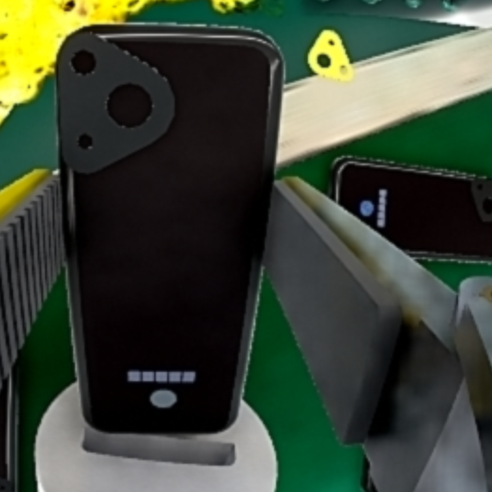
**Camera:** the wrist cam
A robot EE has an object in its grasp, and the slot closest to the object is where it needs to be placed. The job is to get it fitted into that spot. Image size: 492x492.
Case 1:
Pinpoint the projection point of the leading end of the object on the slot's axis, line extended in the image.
(161, 441)
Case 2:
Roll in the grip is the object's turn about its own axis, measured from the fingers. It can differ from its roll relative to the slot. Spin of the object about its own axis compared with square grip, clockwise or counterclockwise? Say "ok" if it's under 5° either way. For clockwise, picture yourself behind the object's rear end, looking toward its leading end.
ok
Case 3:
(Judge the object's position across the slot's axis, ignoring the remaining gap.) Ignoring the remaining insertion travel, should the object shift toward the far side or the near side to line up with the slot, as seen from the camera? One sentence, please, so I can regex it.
It should shift toward the near side.
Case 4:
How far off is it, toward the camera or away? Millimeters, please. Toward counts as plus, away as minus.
-4.6 mm
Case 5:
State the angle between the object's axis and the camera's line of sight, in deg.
40.7
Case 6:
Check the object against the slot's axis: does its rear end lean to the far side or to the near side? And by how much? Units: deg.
2.8° to the far side
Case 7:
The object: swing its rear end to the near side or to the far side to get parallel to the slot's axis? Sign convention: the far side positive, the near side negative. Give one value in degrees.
-2.8
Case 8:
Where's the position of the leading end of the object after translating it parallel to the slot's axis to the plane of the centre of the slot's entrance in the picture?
(158, 436)
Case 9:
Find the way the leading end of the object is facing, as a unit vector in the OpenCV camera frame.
[-0.03, 0.89, 0.45]
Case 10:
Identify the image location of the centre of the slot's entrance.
(159, 448)
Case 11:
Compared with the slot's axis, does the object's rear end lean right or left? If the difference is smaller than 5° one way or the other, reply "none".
Left
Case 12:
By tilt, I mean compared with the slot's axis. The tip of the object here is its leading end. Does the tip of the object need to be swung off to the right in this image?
No.
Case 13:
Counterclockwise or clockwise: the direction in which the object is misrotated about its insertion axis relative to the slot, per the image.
counterclockwise
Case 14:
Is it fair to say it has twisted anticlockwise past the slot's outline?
Yes
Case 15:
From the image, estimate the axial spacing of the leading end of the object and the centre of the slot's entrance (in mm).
4.2
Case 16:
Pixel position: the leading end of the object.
(159, 429)
